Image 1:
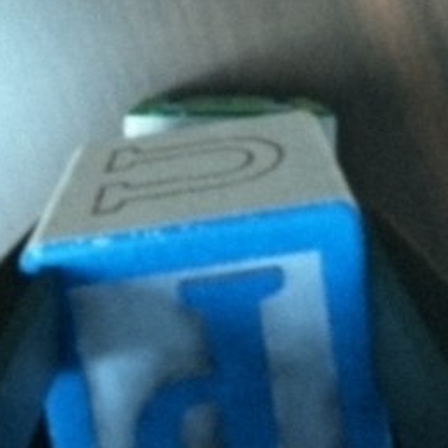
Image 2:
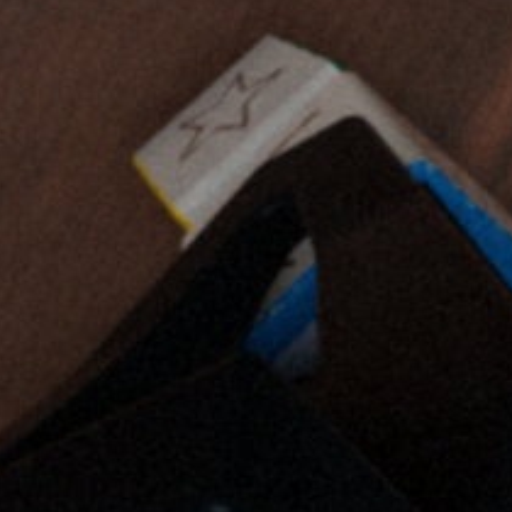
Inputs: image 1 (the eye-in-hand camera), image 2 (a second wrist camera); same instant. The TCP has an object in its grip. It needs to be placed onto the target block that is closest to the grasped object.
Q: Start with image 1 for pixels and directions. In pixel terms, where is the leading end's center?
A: (212, 239)

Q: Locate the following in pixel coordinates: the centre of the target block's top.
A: (230, 220)

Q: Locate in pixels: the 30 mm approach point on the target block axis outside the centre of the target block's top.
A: (238, 284)

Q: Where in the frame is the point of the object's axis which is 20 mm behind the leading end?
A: (212, 325)

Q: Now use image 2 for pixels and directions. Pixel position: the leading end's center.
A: (344, 223)

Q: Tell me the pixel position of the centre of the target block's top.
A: (323, 210)

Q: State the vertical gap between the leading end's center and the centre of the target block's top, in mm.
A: 11.5

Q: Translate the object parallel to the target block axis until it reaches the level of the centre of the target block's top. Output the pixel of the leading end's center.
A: (312, 197)

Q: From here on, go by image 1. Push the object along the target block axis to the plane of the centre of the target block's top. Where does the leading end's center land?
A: (211, 219)

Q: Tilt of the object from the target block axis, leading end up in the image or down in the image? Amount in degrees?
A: 11 degrees up

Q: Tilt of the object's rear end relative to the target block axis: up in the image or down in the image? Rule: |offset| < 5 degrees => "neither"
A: Down

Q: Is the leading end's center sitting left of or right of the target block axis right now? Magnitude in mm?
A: 2.6 mm left

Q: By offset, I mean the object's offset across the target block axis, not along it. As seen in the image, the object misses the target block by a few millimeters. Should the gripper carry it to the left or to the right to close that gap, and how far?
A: To the right, 2.6 mm

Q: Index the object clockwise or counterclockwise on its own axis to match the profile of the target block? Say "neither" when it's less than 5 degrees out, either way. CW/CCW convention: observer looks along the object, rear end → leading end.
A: Clockwise

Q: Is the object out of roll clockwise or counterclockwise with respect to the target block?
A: Counterclockwise

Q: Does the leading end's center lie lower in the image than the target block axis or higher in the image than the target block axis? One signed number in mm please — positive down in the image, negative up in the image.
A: -0.1

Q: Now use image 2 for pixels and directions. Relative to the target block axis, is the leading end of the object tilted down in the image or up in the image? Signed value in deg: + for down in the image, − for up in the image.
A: -7

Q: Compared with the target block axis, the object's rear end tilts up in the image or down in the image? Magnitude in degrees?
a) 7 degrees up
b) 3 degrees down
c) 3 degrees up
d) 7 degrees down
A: d
